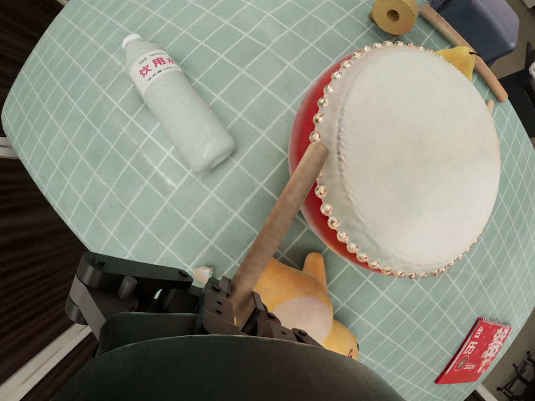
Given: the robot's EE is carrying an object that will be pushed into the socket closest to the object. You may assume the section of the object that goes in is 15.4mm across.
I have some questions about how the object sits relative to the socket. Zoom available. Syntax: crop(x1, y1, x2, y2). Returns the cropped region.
crop(180, 0, 500, 320)
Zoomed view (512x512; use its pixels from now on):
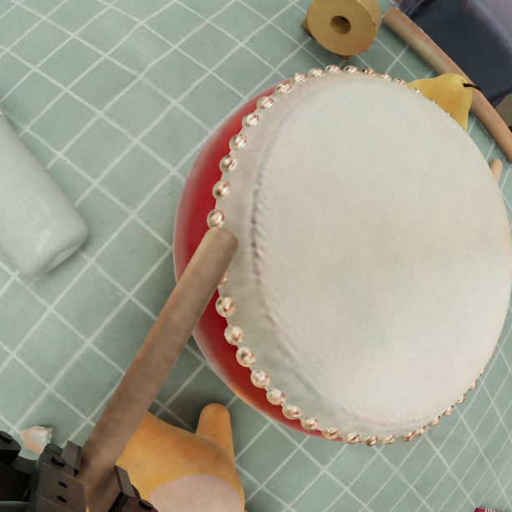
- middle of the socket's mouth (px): (340, 25)
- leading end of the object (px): (226, 233)
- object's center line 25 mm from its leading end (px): (199, 281)
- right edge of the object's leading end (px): (239, 240)
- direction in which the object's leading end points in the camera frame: [0.50, -0.86, 0.07]
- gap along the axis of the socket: 0.2426 m
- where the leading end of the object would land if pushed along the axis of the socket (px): (349, 30)
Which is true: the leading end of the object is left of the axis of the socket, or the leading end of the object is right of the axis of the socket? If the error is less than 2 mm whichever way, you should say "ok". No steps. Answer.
right
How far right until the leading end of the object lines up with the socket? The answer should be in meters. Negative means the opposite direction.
-0.0084
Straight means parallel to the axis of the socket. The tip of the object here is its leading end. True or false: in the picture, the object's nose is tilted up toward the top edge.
True
